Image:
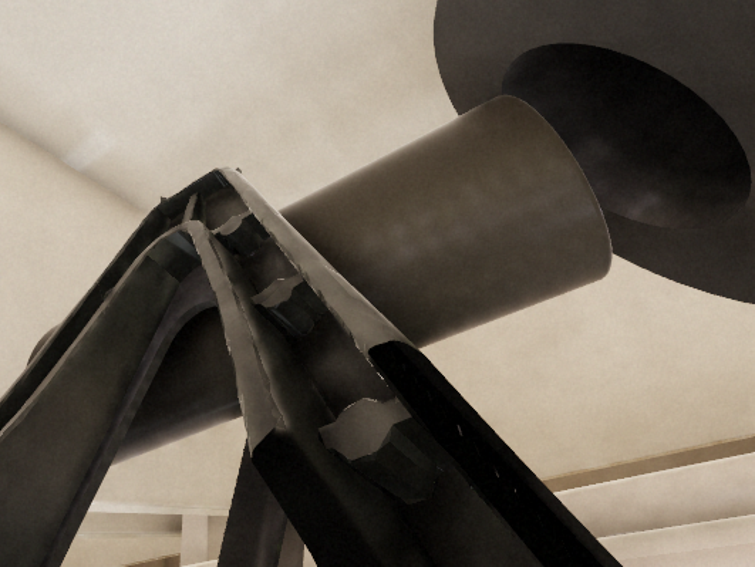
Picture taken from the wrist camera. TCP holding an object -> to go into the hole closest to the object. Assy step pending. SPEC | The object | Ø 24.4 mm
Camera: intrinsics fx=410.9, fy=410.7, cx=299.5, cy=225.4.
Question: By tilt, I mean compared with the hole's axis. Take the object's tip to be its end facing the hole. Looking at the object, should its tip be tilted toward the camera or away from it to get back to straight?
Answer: away

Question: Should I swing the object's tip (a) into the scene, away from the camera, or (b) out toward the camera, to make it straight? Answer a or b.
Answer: a

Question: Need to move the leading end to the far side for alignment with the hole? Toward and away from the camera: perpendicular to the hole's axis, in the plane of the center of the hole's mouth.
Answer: no

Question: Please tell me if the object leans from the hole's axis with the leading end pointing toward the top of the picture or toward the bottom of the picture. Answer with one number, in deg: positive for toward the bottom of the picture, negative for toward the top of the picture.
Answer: 20

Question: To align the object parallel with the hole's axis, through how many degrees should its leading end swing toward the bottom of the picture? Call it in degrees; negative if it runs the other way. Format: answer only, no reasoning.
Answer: -20
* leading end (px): (546, 184)
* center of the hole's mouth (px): (600, 142)
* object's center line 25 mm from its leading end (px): (360, 268)
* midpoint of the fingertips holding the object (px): (261, 258)
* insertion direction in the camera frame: [0.73, -0.69, -0.04]
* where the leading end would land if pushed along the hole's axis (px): (585, 149)
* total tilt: 21°
